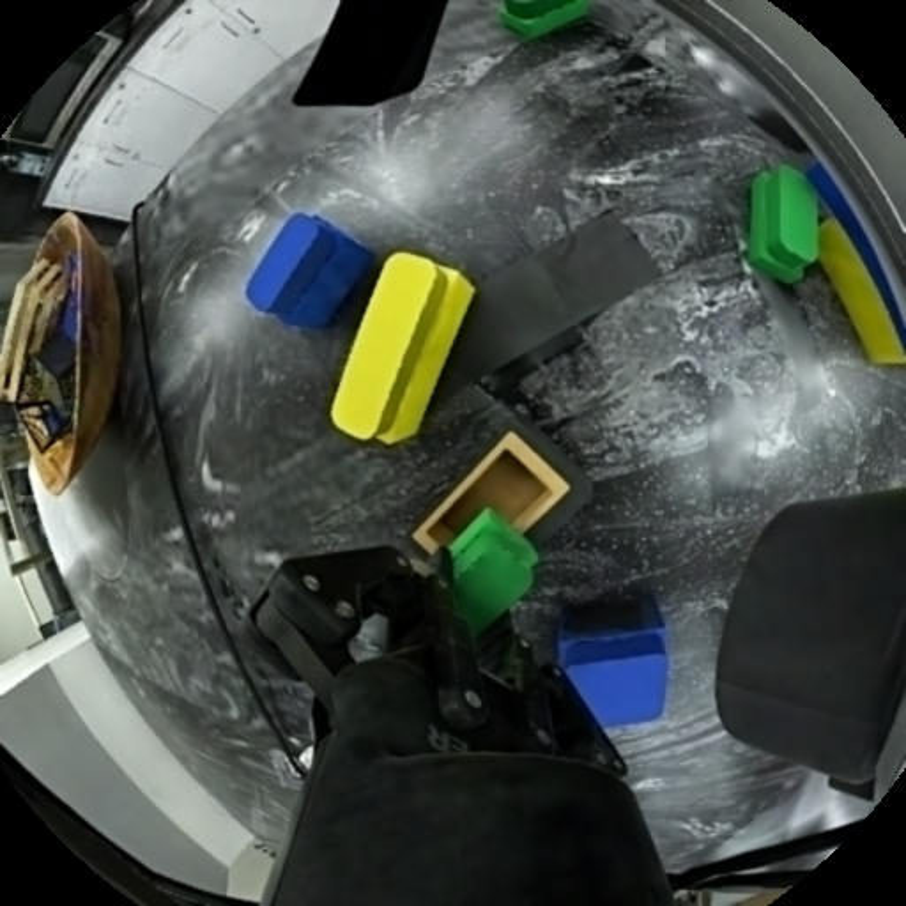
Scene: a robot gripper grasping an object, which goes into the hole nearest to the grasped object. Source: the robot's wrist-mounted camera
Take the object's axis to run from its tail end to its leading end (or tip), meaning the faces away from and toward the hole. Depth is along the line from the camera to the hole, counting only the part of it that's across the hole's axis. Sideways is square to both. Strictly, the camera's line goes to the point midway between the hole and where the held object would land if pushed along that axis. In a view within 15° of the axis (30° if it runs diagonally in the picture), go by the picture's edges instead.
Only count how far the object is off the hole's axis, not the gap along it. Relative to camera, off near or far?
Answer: Far
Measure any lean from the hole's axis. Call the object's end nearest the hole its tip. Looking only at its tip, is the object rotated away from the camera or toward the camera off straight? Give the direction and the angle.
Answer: Away from the camera, 8°
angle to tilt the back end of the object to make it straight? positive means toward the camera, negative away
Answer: -8°
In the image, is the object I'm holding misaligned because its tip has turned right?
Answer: No
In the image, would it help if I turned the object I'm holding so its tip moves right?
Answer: Yes
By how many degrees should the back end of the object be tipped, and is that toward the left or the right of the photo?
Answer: 13°, toward the left.
